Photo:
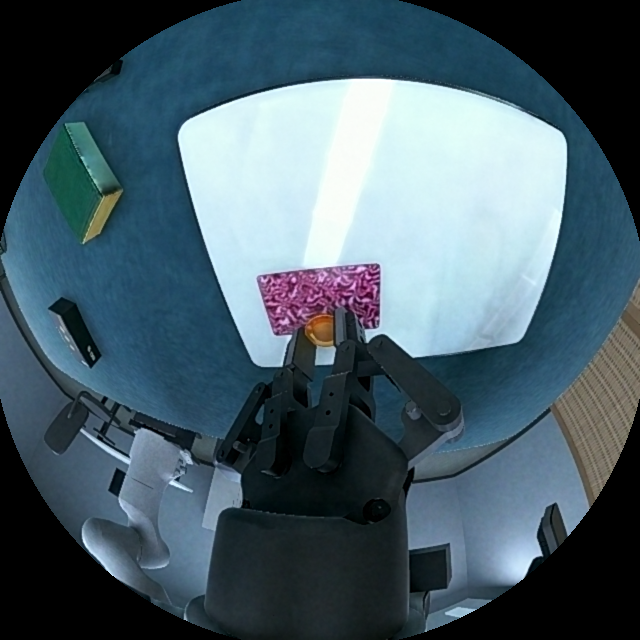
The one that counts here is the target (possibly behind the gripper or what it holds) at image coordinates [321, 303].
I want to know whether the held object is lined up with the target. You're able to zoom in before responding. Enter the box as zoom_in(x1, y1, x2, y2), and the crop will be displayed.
zoom_in(250, 210, 480, 440)
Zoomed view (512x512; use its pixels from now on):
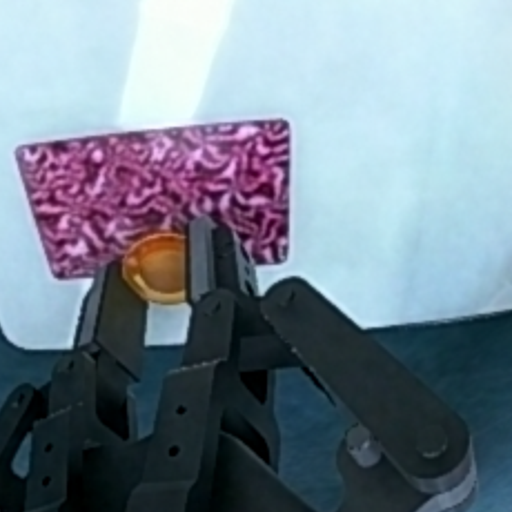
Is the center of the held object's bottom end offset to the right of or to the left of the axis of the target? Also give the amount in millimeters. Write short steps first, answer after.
Leading end at (168, 263), target at (158, 208)
Gap along the axis ≈ 11.3 mm
Pushed straight on, it lands at (169, 242)
Its miss has a component of 12.5 px right
Scale that way ≈ 2.94 px/mm
Offset = 12.5 / 2.94 = 4.3 mm
Answer: right, 4.3 mm
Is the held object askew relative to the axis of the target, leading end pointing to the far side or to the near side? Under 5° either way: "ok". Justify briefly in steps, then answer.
Leading end at (168, 263)
10 mm back along its center line: (167, 283)
If it were straight, that would be at (167, 283)
The difference has a component of 0.4 px to the far side
At about 2.36 px/mm, that's 0.4 / 2.36 = 0.2 mm
Its tail end leans asin(0.2 / 10) = 1° that way, so its leading end points to the near side
Answer: ok
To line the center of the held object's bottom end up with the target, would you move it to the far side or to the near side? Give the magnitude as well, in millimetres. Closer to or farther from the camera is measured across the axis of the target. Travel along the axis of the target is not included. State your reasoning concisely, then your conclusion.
Leading end at (168, 263), target at (158, 208)
Gap along the axis ≈ 11.3 mm
Pushed straight on, it lands at (169, 242)
Its miss has a component of 34.2 px to the far side
Scale that way ≈ 2.4 px/mm
Offset = 34.2 / 2.4 = 14.3 mm
Answer: near side, 14.3 mm
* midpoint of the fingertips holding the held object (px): (165, 273)
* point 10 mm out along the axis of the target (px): (157, 225)
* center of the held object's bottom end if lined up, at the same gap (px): (157, 227)
